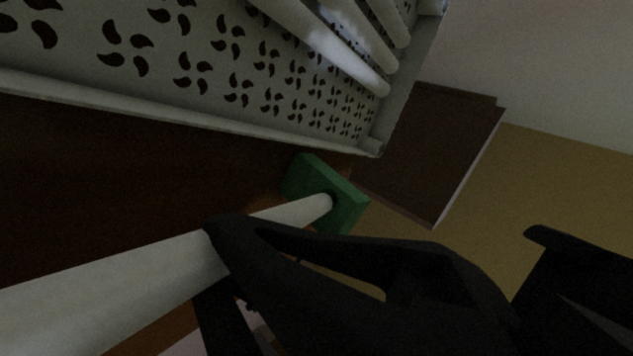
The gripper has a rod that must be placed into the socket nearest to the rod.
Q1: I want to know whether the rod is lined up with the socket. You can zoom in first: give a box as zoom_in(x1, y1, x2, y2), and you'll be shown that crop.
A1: zoom_in(260, 150, 360, 250)
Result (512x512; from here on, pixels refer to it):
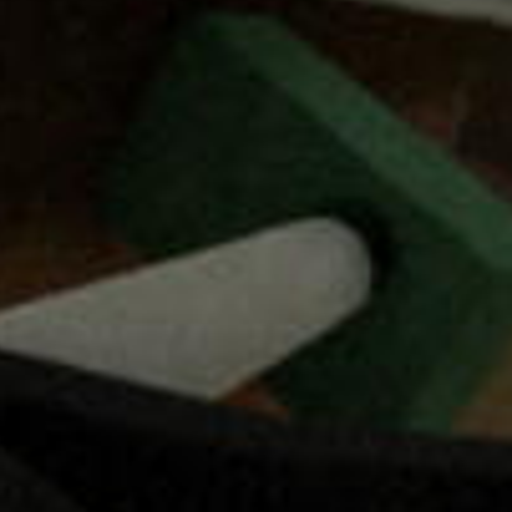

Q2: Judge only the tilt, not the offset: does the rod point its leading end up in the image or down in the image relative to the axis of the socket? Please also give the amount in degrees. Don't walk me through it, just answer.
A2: up, 4°

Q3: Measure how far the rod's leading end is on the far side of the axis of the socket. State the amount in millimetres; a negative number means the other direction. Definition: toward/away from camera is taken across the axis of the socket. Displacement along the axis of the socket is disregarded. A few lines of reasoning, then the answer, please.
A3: Leading end at [321, 270], socket at [347, 249]
Gap along the axis ≈ 5.3 mm
Pushed straight in, it lands at [339, 266]
Its miss has a component of 11.7 px away from the camera
Scale that way ≈ 4.97 px/mm
Offset = 11.7 / 4.97 = 2.4 mm
Answer: 2.4

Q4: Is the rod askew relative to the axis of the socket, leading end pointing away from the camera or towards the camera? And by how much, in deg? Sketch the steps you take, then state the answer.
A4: Leading end at [321, 270]
50 mm back along its center line: [201, 324]
If it were straight, that would be at [102, 311]
The difference has a component of 83.8 px towards the camera
At about 5.8 px/mm, that's 83.8 / 5.8 = 14.4 mm
Its back end leans asin(14.4 / 50) = 17° that way, so its leading end points away from the camera
Answer: away, 17°

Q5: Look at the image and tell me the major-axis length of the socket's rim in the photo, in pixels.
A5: 110 px

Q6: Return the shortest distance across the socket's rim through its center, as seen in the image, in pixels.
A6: 91 px

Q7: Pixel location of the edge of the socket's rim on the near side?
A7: [394, 241]

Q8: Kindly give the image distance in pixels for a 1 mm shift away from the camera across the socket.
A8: 5.0

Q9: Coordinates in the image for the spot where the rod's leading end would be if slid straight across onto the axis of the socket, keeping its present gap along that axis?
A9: [330, 252]
